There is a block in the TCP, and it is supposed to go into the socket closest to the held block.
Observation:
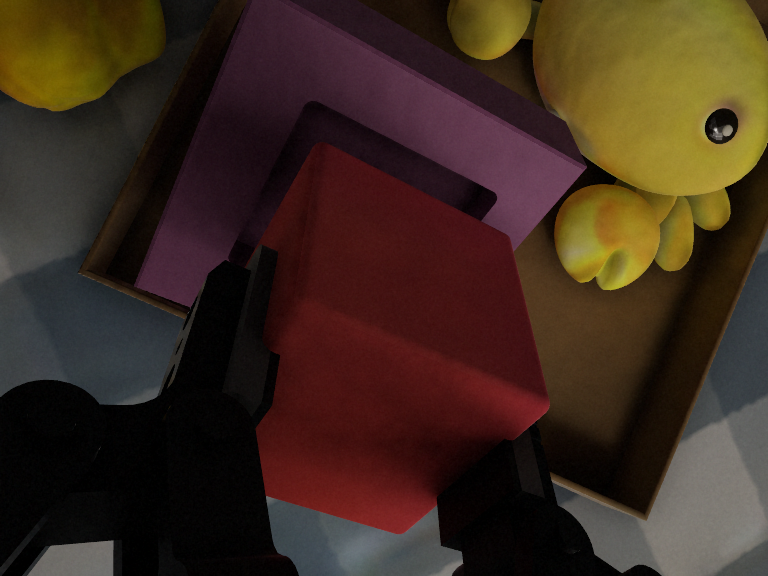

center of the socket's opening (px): [357, 229]
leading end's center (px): [364, 265]
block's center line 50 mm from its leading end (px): [360, 441]
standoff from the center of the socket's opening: 12.3 mm
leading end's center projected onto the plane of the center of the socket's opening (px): [365, 235]
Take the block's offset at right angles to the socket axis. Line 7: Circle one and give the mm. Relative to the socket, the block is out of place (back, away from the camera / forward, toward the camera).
Back, away from the camera, 1.5 mm
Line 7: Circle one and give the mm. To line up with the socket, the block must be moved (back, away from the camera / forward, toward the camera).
Forward, toward the camera, 1.5 mm
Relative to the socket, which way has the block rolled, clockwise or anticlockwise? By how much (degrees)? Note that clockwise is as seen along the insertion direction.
clockwise, 1.1°
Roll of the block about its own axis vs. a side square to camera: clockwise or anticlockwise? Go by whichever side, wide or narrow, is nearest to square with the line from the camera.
clockwise
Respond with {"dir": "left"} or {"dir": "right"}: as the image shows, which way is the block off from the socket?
{"dir": "right"}
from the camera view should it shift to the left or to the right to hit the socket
to the left
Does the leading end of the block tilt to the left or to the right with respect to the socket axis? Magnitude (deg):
left, 0.6°
